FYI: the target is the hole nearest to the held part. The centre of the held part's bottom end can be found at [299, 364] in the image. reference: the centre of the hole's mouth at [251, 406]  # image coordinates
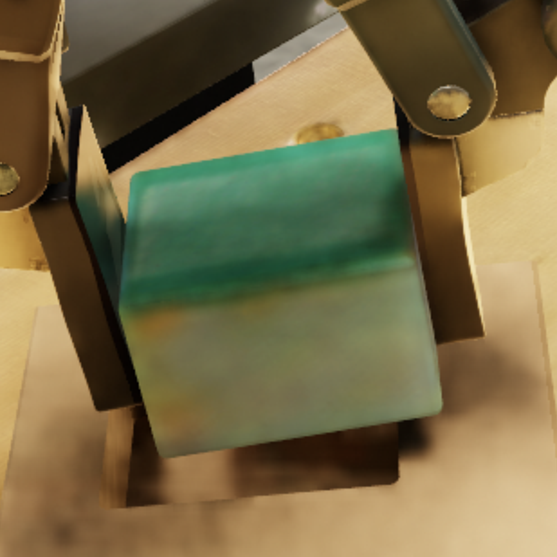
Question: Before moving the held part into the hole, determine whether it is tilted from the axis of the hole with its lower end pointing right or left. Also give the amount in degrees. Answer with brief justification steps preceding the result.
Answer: Lower end at [299, 364]
20 mm back along its center line: [272, 247]
If it were straight, that would be at [282, 250]
The difference has a component of 8.7 px left
At about 7.24 px/mm, that's 8.7 / 7.24 = 1.2 mm
Its back end leans asin(1.2 / 20) = 3° that way, so its lower end points right
Answer: right, 3 degrees
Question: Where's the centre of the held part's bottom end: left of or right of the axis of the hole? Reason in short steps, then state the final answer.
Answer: Lower end at [299, 364], hole at [251, 406]
Gap along the axis ≈ 4.6 mm
Pushed straight in, it lands at [303, 389]
Its miss has a component of 54.0 px right
Scale that way ≈ 6.98 px/mm
Offset = 54.0 / 6.98 = 7.7 mm
Answer: right
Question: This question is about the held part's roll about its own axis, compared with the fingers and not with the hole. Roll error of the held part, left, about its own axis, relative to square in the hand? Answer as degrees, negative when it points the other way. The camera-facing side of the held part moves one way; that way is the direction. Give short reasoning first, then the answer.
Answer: Across its lower end, its midline runs from [163, 387] to [436, 341]
Square in the fingers, that would run from [163, 386] to [436, 341]
So it's rolled about 0°
Answer: 0
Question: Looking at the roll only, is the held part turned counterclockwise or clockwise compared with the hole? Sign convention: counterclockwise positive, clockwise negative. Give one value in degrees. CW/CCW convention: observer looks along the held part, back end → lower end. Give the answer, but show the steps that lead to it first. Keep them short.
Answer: Across its lower end, its midline runs from [163, 387] to [436, 341]
Matched to the hole, that would run from [163, 384] to [436, 344]
So it's rolled about 2° counterclockwise
Answer: 2
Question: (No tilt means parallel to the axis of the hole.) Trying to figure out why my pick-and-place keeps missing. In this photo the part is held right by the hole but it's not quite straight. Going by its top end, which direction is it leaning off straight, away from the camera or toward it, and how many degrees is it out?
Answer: Away from the camera, 4°
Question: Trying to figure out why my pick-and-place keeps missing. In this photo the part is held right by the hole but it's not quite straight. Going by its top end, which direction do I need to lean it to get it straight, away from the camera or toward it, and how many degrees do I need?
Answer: Toward the camera, 4°
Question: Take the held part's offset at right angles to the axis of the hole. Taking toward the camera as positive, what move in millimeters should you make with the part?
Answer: 2.0 mm
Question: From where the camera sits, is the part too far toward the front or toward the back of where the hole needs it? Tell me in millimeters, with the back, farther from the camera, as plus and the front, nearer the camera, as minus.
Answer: +2.0 mm
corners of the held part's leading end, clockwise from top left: [168, 316], [428, 272], [444, 417], [157, 464]
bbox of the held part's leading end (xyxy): [157, 272, 444, 464]
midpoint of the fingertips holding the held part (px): [293, 337]
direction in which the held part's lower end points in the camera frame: [0.17, 0.85, 0.50]
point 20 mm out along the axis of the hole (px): [232, 294]
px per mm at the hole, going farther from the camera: 4.3
